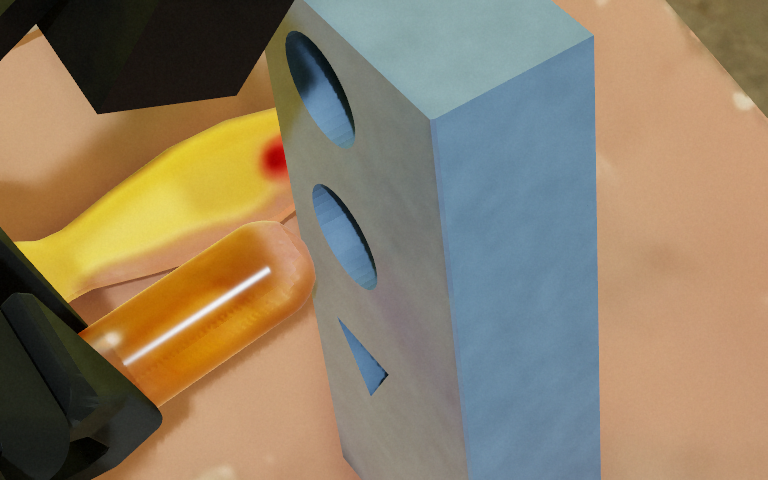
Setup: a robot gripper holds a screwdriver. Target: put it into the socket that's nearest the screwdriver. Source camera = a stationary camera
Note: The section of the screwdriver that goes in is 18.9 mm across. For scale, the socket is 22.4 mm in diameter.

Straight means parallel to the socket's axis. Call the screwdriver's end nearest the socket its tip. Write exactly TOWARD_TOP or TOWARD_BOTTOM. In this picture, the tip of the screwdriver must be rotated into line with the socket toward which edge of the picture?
TOWARD_BOTTOM

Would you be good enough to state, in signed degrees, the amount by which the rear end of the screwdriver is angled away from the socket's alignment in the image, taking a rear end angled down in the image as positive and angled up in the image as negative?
+6°

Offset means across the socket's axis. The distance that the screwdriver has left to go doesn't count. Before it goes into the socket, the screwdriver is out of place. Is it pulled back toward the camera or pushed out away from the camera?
Pulled back

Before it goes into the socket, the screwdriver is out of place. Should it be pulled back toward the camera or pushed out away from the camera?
Pushed out

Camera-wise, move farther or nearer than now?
Farther

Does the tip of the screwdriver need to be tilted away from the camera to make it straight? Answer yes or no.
yes

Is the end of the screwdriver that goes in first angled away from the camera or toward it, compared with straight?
toward

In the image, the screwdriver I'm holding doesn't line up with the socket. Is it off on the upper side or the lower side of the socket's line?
upper

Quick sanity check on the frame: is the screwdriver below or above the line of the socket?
Above

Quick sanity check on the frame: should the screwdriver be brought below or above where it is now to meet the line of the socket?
Below
